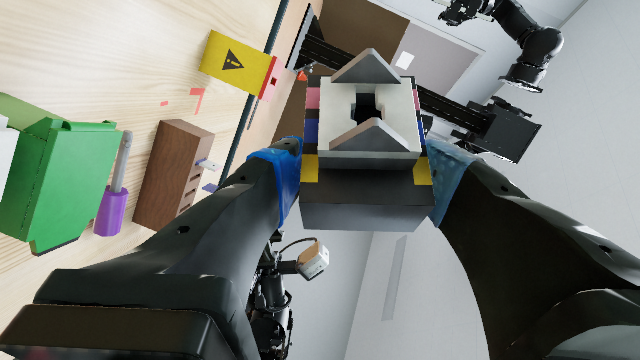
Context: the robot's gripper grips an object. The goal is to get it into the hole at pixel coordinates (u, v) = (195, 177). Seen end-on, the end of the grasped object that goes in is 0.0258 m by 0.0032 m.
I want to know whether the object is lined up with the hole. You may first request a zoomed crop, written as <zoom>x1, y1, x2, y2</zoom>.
<zoom>160, 140, 260, 240</zoom>
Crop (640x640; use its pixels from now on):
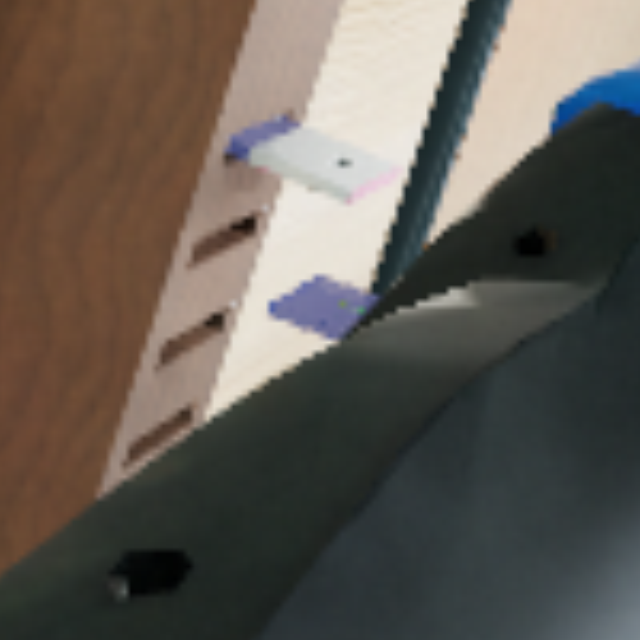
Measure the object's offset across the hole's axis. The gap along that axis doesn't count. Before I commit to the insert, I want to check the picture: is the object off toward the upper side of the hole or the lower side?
It's off toward the lower side in the picture.
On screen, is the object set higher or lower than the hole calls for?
lower
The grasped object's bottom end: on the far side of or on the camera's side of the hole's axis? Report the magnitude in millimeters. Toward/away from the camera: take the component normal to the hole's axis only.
Unclear from this view: probably between 3.0 mm to the camera's side and 13.0 mm to the far side. A closer look or another angle would help.
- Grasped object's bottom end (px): (292, 293)
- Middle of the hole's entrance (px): (225, 239)
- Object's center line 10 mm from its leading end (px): (336, 309)
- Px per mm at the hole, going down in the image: 4.8
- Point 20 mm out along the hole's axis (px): (313, 277)
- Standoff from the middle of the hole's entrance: 14.6 mm
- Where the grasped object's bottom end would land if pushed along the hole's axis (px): (229, 267)
